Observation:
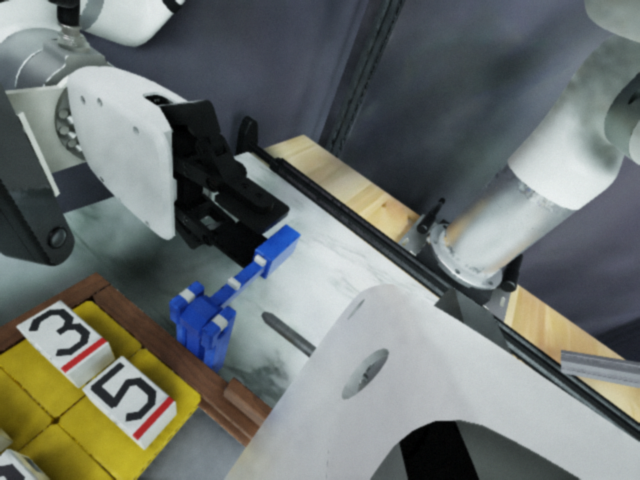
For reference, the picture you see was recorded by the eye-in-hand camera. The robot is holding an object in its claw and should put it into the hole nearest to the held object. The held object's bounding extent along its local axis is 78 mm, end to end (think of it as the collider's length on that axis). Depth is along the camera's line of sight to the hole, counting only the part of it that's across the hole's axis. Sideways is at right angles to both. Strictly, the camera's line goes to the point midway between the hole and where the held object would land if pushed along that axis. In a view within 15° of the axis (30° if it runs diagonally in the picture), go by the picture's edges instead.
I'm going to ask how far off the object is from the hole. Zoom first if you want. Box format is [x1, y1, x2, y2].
[200, 240, 330, 370]
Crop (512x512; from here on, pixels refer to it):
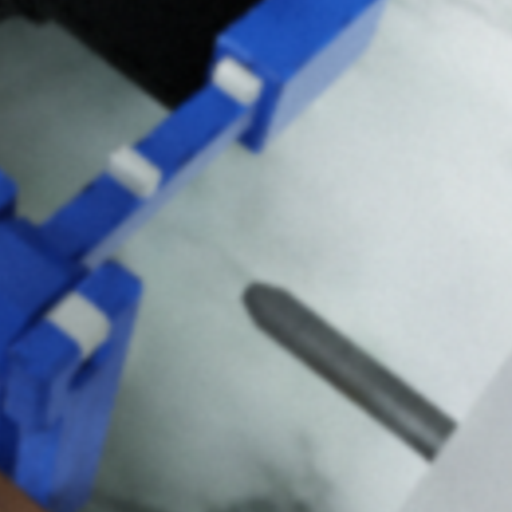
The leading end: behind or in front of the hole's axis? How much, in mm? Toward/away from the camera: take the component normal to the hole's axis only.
Hard to tell from this view: probably between 15.0 mm in front and 5.0 mm in front. I'd look again from closer, or from another side.
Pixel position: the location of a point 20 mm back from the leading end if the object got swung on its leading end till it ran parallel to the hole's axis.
(365, 382)
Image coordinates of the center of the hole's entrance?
(90, 365)
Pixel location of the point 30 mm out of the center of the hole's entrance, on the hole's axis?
(260, 505)
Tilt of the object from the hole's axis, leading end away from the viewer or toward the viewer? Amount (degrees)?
0 deg
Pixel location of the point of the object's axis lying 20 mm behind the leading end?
(366, 382)
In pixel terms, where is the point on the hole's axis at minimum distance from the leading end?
(158, 421)
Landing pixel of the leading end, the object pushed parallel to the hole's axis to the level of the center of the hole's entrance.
(176, 234)
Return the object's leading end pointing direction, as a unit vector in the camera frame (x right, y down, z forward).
[-0.81, -0.57, 0.16]
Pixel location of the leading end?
(246, 289)
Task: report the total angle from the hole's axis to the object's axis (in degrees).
0 deg
